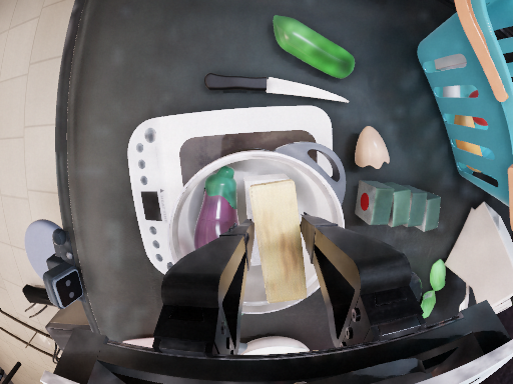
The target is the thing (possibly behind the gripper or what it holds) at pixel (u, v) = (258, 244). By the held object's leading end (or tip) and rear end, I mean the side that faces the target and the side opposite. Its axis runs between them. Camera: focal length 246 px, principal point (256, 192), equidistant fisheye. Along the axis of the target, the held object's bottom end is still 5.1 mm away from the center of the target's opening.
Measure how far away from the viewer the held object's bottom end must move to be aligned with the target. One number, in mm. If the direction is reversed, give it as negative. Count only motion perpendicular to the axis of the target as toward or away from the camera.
0.5
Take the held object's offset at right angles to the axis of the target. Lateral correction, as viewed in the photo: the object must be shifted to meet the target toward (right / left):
Left
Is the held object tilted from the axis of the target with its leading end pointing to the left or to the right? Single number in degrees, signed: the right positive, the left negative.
4
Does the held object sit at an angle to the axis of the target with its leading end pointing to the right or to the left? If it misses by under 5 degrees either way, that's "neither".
neither
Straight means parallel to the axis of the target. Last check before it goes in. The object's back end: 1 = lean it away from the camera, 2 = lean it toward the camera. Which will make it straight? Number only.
1
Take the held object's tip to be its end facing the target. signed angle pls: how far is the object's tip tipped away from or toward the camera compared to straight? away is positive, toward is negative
+6°
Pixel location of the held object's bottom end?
(279, 242)
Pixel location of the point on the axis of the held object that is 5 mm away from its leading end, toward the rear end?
(280, 245)
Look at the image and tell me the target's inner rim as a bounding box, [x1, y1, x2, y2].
[170, 154, 342, 310]
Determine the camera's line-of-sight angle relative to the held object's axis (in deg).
21 degrees
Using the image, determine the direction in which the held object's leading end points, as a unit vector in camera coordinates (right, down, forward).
[0.04, -0.15, 0.99]
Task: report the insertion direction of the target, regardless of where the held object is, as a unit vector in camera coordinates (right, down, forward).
[-0.06, -0.24, 0.97]
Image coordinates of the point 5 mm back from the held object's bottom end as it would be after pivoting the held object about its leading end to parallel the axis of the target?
(280, 245)
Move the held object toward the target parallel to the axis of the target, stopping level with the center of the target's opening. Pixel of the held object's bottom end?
(278, 238)
